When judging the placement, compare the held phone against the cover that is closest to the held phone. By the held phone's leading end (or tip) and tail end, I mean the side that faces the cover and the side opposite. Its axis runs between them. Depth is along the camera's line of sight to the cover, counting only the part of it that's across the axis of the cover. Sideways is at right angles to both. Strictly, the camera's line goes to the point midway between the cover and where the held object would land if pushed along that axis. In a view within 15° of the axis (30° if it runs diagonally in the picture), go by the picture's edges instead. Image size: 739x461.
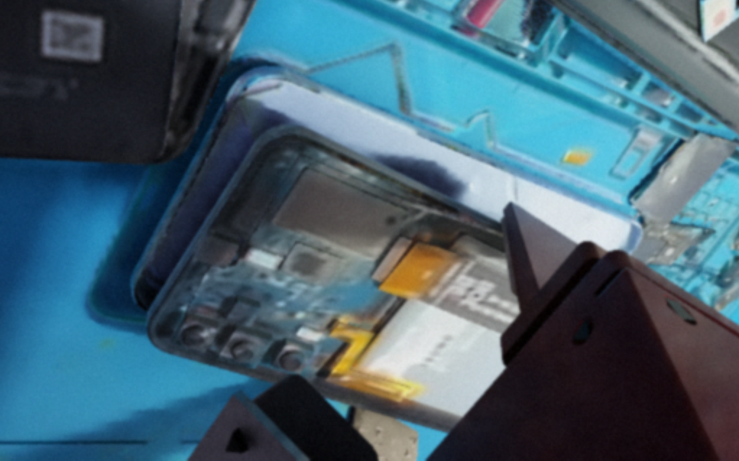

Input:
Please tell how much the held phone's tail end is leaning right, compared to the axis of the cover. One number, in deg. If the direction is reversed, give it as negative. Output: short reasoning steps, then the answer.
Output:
Leading end at (454, 323)
10 mm back along its center line: (462, 347)
If it were straight, that would be at (468, 347)
The difference has a component of 5.2 px left
At about 3.49 px/mm, that's 5.2 / 3.49 = 1.5 mm
Its tail end leans asin(1.5 / 10) = 9° that way, so its leading end points right
Answer: -9
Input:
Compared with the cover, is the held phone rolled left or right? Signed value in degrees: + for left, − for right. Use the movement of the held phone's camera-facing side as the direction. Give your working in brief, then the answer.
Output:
Across its leading end, its midline runs from (386, 402) to (530, 234)
Matched to the cover, that would run from (388, 402) to (527, 233)
So it's rolled about 1° right
Answer: -1
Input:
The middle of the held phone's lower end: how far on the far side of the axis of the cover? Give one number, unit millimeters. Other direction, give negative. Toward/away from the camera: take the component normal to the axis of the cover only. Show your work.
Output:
Leading end at (454, 323), cover at (433, 261)
Gap along the axis ≈ 19.3 mm
Pushed straight on, it lands at (428, 280)
Its miss has a component of 13.4 px away from the camera
Scale that way ≈ 2.08 px/mm
Offset = 13.4 / 2.08 = 6.4 mm
Answer: 6.4
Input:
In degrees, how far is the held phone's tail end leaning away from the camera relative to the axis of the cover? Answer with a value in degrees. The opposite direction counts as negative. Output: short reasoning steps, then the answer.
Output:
If it were straight, the held phone would be seen about 54° from end-on
It's seen about 47° from end-on
Its tail end leans 54 - 47 = 7° toward the camera, so its leading end points away from the camera
Answer: -7
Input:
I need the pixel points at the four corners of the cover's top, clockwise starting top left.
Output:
(252, 59), (653, 227), (533, 374), (116, 310)
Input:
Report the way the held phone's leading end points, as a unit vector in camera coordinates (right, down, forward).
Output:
[-0.22, -0.52, 0.82]
